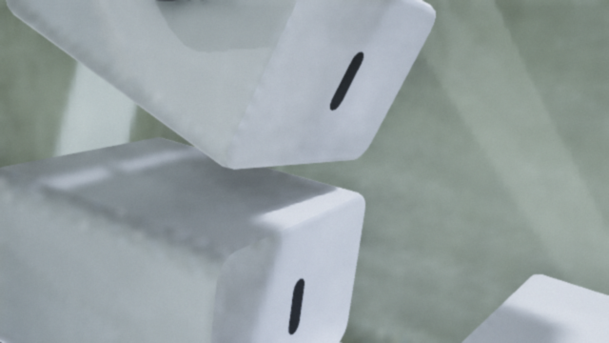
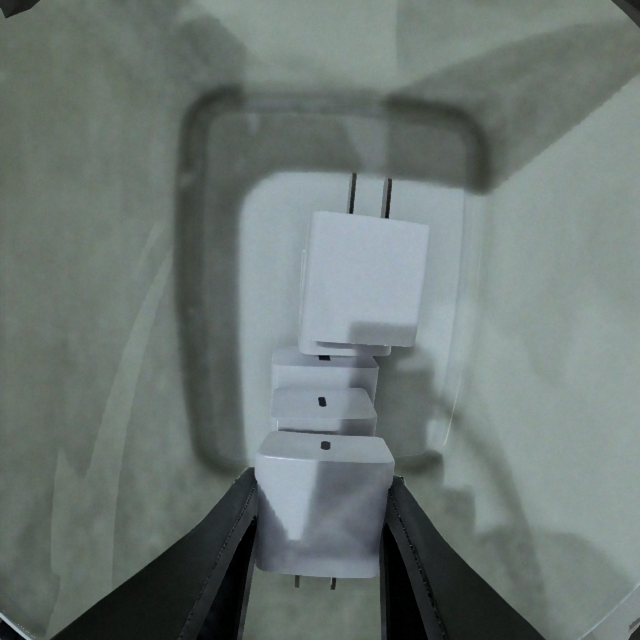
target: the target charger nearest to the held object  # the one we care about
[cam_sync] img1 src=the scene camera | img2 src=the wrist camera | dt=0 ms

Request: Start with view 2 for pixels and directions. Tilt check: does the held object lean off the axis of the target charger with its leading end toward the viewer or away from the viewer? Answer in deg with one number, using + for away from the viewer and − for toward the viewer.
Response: 18

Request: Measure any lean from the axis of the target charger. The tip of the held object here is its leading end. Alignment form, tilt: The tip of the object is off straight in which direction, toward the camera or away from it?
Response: The tip is off straight by 18° away from the camera.

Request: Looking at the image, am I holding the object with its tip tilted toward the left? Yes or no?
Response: No

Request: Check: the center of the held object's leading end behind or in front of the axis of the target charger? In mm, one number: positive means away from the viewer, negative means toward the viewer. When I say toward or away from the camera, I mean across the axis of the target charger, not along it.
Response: 0.4

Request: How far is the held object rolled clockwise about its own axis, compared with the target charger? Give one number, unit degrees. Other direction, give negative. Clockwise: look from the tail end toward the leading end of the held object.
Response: 1

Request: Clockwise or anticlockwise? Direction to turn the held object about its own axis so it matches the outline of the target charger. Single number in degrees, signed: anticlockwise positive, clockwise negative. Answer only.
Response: 1
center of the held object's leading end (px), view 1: [194, 92]
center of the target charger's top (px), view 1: [185, 180]
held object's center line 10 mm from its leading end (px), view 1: [222, 30]
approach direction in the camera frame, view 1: [-0.12, 0.96, 0.26]
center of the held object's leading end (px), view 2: [322, 488]
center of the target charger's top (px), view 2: [322, 464]
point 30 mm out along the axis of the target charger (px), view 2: [330, 521]
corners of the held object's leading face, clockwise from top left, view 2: [271, 429], [380, 436], [368, 536], [269, 530]
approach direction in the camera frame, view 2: [-0.07, -0.25, 0.97]
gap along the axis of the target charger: 13.1 mm
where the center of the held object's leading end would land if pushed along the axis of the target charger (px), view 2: [319, 465]
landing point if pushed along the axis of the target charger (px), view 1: [187, 178]

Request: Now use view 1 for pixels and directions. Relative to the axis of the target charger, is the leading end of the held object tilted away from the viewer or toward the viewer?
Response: away
